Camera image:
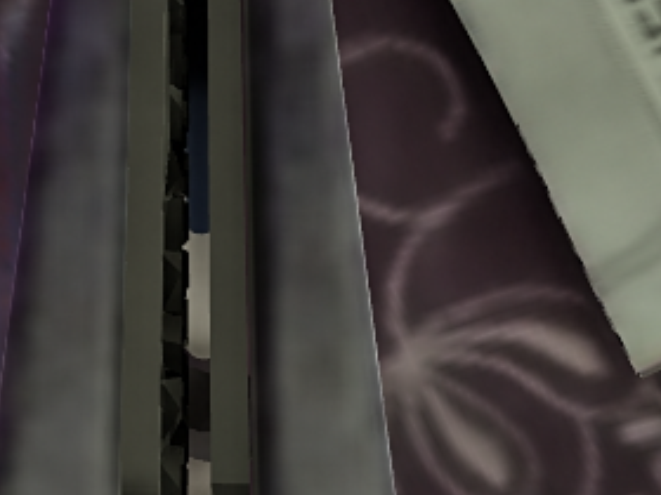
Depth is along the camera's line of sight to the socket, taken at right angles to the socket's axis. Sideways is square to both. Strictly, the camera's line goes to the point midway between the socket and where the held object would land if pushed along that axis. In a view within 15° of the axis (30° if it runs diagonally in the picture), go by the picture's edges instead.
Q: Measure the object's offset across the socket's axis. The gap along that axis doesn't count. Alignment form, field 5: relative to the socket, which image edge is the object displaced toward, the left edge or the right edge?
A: Left edge
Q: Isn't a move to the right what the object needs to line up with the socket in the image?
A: Yes
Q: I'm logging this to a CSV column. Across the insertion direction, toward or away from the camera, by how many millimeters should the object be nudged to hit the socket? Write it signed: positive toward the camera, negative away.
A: 3.4
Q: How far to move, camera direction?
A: 3.4 mm toward the camera.
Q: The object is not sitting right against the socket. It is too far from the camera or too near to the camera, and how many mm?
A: Too far from the camera, by 3.4 mm.
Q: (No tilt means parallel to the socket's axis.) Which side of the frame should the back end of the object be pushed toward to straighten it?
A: Right
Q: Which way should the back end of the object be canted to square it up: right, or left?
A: It should be canted right.
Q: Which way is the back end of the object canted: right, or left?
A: It's canted left.
